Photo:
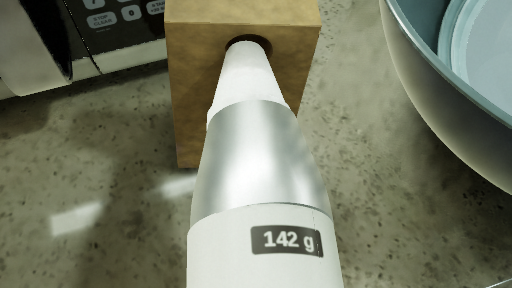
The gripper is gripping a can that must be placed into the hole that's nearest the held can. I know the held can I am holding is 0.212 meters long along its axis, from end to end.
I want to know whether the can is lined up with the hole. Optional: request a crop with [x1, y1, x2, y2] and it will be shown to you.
[170, 0, 380, 210]
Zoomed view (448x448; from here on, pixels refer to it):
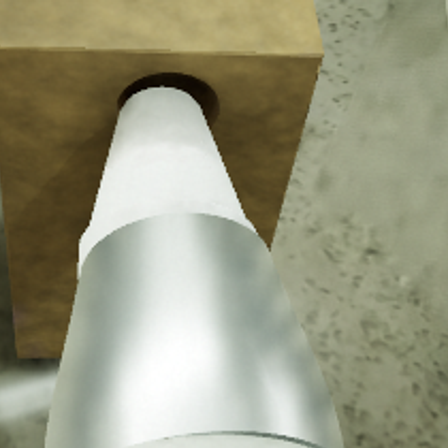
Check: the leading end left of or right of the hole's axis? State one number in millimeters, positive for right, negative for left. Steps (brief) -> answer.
Leading end at [160, 109], hole at [167, 109]
Gap along the axis ≈ 2.1 mm
Pushed straight in, it lands at [159, 102]
Its miss has a component of 7.7 px left
Scale that way ≈ 4.47 px/mm
Offset = 7.7 / 4.47 = 1.7 mm
=> -1.7
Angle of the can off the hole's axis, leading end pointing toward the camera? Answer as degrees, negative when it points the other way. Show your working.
If it were straight, the can would be seen about 46° from end-on
It's seen about 46° from end-on
Its tail end leans 46 - 46 = 0°
=> 0
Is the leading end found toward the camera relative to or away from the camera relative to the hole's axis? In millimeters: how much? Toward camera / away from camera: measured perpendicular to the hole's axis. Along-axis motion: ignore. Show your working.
Leading end at [160, 109], hole at [167, 109]
Gap along the axis ≈ 2.1 mm
Pushed straight in, it lands at [159, 102]
Its miss has a component of 8.3 px toward the camera
Scale that way ≈ 3.2 px/mm
Offset = 8.3 / 3.2 = 2.6 mm
=> Toward, 2.6 mm
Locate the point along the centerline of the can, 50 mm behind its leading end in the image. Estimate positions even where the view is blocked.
[174, 296]
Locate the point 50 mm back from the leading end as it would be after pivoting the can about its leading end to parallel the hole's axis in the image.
[173, 296]
